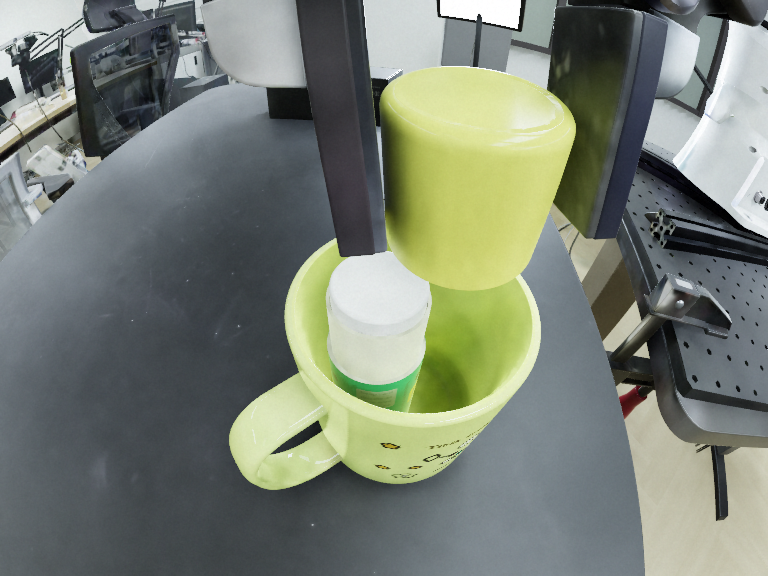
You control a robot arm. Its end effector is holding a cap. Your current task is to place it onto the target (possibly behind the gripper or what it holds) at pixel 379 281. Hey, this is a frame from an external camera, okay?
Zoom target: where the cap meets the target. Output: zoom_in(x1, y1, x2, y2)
zoom_in(200, 40, 620, 460)
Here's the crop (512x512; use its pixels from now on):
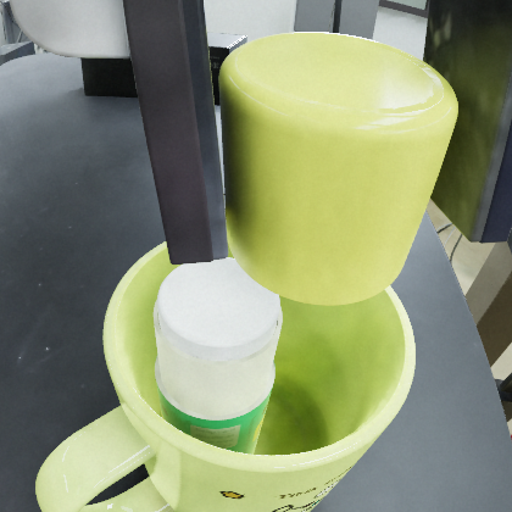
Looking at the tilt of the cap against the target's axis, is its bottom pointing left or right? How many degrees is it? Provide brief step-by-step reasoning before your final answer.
Bottom at (318, 231)
20 mm back along its center line: (333, 128)
If it were straight, that would be at (342, 120)
The difference has a component of 9.6 px left
At about 7.15 px/mm, that's 9.6 / 7.15 = 1.3 mm
Its top leans asin(1.3 / 20) = 4° that way, so its bottom points right
So: Right, 4°
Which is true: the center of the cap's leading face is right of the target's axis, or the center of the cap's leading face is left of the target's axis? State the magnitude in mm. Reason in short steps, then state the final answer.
Bottom at (318, 231), target at (219, 294)
Gap along the axis ≈ 18.8 mm
Pushed straight on, it lands at (299, 306)
Its miss has a component of 81.4 px right
Scale that way ≈ 5.04 px/mm
Offset = 81.4 / 5.04 = 16.2 mm
So: Right, 16.2 mm
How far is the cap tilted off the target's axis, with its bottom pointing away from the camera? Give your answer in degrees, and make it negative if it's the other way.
8
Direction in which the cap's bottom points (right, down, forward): [0.05, 0.58, 0.82]
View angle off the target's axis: 44°
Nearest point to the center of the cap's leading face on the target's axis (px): (223, 217)
